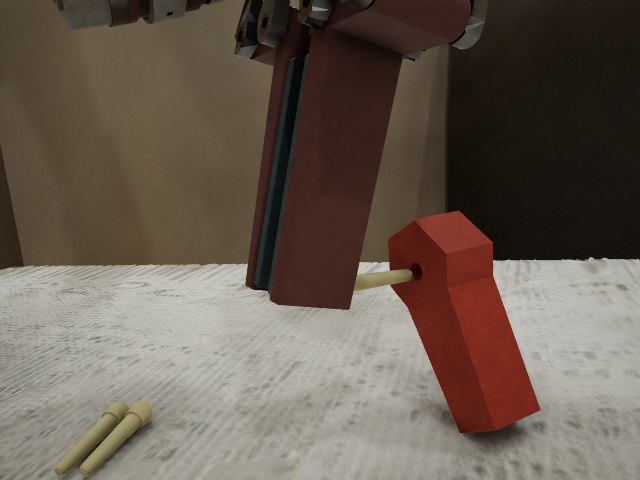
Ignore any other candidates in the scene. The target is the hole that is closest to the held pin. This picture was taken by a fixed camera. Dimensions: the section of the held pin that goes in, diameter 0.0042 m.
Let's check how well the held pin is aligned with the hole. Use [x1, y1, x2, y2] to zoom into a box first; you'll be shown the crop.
[330, 200, 450, 320]
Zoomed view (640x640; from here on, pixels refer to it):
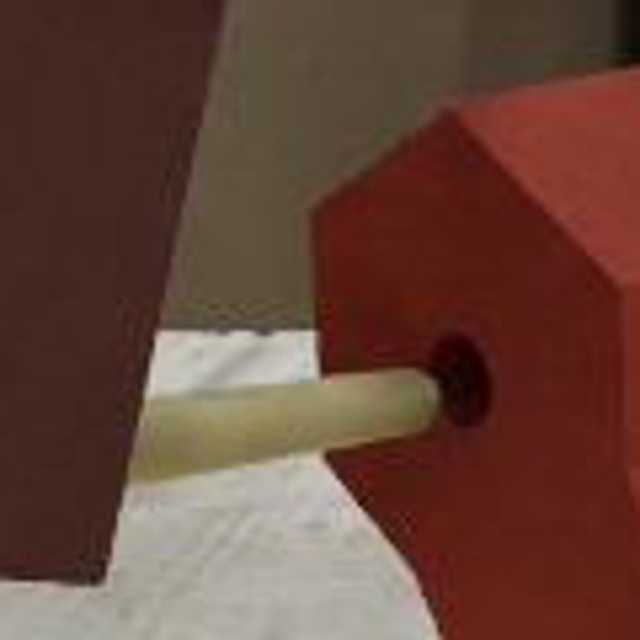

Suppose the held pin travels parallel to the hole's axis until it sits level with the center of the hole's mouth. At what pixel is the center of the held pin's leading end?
(440, 394)

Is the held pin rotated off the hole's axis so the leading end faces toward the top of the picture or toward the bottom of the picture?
down

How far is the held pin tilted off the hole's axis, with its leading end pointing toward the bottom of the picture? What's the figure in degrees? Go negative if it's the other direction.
5

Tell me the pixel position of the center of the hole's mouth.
(459, 380)

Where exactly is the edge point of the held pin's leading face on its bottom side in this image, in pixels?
(434, 430)

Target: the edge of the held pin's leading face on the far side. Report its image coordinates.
(411, 402)

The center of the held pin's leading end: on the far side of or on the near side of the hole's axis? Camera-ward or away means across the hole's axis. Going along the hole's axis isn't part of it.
far side

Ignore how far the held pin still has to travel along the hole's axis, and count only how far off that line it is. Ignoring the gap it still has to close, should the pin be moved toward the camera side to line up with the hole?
Yes

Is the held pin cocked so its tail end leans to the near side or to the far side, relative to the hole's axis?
far side

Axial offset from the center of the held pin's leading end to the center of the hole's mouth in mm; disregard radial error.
1 mm

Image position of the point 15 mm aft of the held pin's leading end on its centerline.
(179, 435)

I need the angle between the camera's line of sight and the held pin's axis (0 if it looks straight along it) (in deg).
59 degrees

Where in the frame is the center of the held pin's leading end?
(428, 397)
